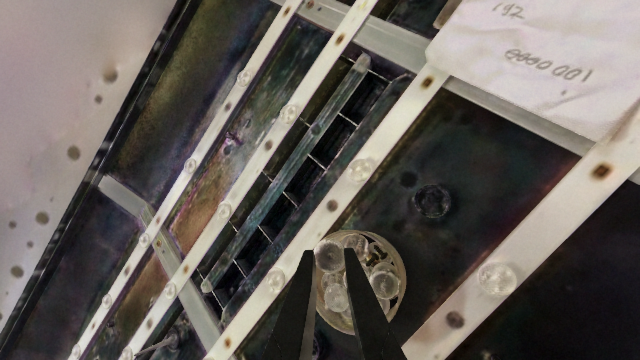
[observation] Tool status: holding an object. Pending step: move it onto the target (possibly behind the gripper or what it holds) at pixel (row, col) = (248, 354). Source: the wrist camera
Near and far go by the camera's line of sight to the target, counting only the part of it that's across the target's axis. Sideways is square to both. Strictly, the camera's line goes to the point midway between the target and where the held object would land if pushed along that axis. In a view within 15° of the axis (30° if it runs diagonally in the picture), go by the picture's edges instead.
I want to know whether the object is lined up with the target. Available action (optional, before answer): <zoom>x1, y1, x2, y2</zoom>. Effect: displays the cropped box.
<zoom>300, 220, 400, 320</zoom>
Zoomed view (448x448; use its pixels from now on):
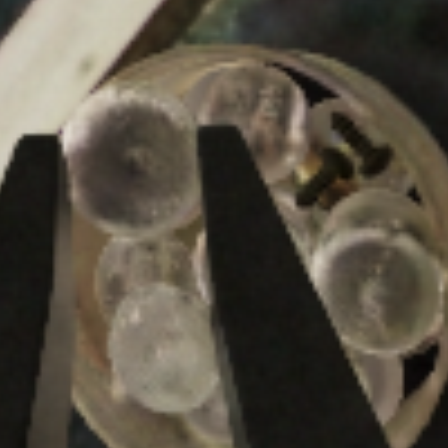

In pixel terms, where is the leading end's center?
[133, 157]

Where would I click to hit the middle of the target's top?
[244, 126]

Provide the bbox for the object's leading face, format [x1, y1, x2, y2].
[59, 80, 208, 235]

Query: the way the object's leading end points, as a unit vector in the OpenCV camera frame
[0.05, 0.17, 0.98]

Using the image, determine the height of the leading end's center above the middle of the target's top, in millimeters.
35

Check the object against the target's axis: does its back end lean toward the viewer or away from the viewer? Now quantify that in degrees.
24° toward

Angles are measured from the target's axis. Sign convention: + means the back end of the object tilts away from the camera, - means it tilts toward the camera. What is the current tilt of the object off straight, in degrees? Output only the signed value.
-24
